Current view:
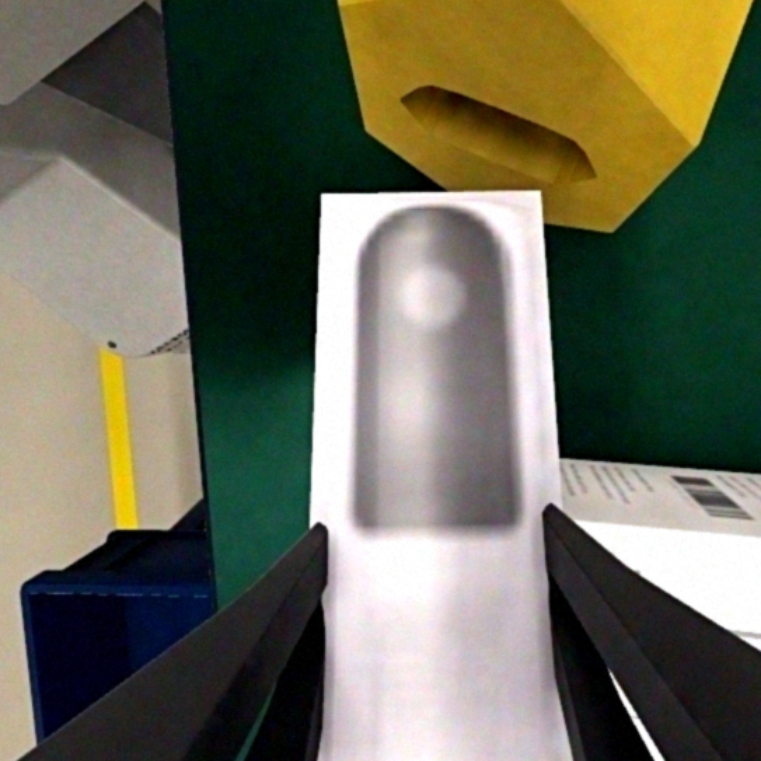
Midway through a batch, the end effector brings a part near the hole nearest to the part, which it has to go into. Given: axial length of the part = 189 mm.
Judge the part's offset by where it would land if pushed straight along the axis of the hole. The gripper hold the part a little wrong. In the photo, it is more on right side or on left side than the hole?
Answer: Left side
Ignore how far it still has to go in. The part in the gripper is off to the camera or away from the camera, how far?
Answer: To the camera, 3 mm.
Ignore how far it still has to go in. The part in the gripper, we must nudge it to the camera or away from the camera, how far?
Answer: Away from the camera, 3 mm.
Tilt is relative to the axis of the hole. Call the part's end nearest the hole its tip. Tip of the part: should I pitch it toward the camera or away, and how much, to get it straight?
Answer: Toward, 6°
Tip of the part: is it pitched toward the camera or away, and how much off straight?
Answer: Away, 6°
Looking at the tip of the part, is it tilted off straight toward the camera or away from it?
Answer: Away
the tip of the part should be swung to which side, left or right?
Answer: right
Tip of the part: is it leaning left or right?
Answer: Left.
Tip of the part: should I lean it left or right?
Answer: Right.
